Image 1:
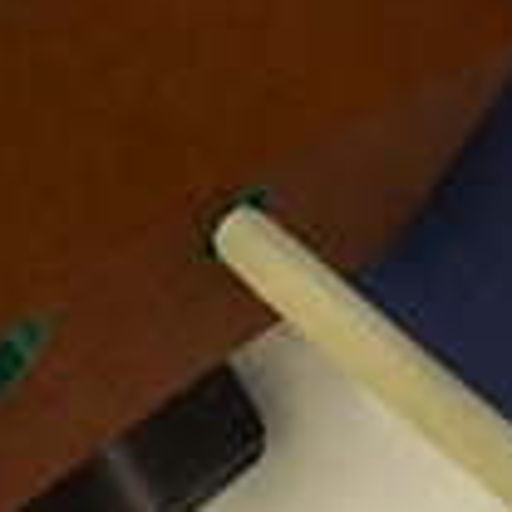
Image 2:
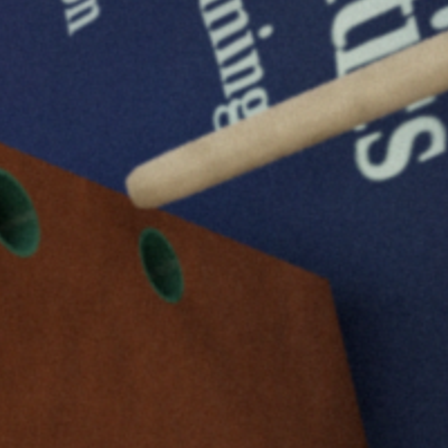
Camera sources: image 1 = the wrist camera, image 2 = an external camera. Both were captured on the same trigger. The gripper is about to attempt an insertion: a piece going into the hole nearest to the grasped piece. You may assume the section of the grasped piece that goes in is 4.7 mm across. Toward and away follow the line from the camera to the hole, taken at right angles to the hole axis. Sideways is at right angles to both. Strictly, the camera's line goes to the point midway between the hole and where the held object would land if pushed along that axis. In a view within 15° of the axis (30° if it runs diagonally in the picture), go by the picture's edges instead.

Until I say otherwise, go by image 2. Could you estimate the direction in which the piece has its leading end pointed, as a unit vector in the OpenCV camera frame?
[-0.86, 0.24, 0.45]
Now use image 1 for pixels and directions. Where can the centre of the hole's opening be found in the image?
[232, 224]
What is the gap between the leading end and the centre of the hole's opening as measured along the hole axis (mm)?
2.3
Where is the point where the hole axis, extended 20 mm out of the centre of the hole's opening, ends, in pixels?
[410, 396]
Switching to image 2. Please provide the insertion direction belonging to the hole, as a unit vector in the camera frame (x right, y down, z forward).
[-0.82, 0.25, 0.52]
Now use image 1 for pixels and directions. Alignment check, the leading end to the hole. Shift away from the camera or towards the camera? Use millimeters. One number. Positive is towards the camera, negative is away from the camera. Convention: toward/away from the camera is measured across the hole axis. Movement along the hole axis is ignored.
-8.7
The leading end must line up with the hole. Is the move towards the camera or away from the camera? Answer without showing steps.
away
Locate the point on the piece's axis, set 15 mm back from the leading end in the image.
[378, 355]
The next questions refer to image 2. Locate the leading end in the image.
[134, 192]
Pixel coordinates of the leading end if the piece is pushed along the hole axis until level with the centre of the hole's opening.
[116, 200]
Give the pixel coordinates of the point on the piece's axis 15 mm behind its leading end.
[268, 136]
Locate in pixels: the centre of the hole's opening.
[161, 265]
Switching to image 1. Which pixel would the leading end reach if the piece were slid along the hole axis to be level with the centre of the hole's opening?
[207, 203]
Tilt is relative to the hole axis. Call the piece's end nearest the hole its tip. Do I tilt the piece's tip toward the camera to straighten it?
No.
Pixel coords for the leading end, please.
[228, 223]
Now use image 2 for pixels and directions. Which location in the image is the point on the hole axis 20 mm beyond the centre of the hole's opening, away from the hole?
[330, 193]
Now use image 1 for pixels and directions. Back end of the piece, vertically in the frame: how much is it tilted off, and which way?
3°, up
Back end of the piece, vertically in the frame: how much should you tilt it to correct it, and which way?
3°, down
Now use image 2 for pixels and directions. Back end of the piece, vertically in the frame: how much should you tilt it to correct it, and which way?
2°, up
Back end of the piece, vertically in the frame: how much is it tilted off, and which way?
2°, down
